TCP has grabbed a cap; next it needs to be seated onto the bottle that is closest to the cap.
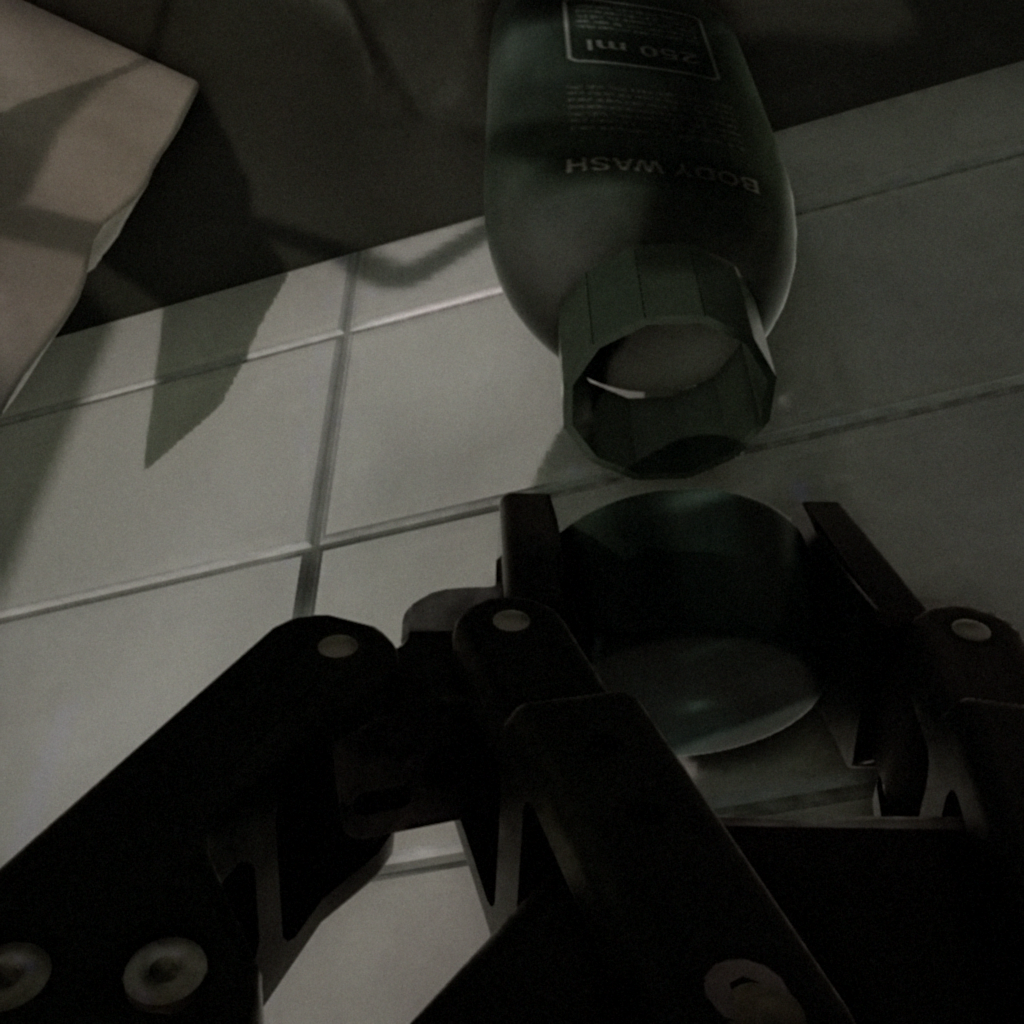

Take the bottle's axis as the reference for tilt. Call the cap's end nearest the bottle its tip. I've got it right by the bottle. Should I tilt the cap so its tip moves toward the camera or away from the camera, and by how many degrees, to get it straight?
Tip away from the camera, 6.6°

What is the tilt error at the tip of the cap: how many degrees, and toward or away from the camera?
6.6° toward the camera

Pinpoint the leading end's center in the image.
(672, 558)

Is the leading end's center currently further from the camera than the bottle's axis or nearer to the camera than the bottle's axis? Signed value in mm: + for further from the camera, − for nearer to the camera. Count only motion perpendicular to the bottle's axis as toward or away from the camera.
10

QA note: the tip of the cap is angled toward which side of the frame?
Right

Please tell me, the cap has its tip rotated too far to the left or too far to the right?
Too far to the right.

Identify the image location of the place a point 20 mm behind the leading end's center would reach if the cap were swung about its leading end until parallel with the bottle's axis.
(689, 668)

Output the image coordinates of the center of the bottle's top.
(668, 402)

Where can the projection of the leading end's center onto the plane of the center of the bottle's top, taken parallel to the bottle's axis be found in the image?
(655, 452)

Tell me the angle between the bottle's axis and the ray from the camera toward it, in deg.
39.9°

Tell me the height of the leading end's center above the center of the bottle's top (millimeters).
23 mm

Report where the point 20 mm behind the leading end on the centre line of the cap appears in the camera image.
(687, 678)

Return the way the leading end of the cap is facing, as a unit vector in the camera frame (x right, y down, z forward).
[-0.02, -0.78, 0.62]

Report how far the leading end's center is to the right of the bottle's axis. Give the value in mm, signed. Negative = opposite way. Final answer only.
-3

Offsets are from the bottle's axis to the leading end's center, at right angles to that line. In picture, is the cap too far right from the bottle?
No

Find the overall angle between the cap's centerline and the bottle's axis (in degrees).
6.8°
